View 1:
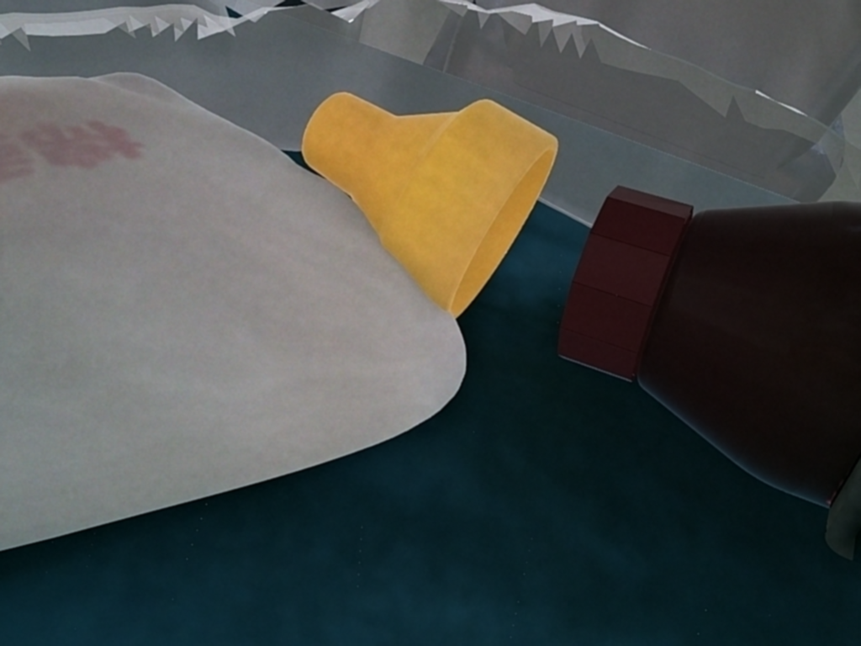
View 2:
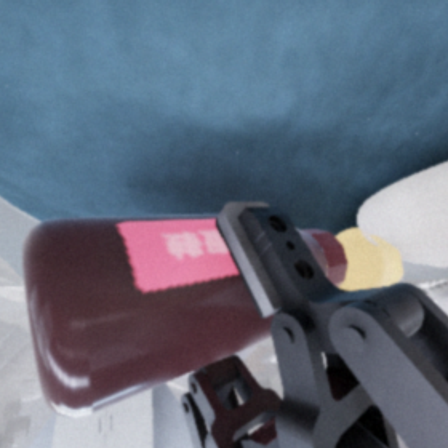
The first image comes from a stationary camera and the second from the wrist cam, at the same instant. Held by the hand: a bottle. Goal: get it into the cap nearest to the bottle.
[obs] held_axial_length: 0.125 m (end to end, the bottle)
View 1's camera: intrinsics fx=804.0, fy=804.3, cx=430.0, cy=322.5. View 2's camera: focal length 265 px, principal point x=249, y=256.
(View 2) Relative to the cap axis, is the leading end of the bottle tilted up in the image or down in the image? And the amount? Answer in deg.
up, 13 degrees
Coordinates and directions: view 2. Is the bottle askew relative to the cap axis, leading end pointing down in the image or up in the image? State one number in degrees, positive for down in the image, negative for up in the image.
-13
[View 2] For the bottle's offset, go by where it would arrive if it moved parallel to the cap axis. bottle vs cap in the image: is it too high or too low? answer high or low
low
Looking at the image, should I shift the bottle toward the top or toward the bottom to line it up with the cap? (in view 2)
Shift it toward the top of the image.
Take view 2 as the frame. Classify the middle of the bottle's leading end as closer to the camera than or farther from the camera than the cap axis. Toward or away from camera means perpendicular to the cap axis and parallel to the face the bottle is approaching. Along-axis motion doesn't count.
farther
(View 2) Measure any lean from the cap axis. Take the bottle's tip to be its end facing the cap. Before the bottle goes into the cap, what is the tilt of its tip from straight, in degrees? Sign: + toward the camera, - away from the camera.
-7°
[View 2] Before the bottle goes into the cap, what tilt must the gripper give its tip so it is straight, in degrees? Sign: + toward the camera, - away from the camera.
+7°
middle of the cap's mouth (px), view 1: x=502, y=234
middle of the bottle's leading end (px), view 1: x=589, y=273
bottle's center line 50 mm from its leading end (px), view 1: x=845, y=354
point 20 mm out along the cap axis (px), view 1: x=588, y=286
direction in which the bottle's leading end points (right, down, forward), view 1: [-0.90, -0.32, 0.31]
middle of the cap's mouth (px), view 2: x=350, y=264
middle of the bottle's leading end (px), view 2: x=317, y=261
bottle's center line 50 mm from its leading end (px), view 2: x=248, y=276
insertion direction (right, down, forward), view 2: [0.83, 0.13, 0.54]
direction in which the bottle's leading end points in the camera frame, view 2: [0.78, -0.12, 0.62]
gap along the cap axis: 19 mm
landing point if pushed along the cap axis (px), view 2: x=339, y=265
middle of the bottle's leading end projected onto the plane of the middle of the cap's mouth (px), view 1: x=512, y=227
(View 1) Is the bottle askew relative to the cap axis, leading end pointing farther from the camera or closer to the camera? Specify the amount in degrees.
farther, 7 degrees
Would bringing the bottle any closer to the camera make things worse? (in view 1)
No
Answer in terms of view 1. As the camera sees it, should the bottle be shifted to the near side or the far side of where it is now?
the near side
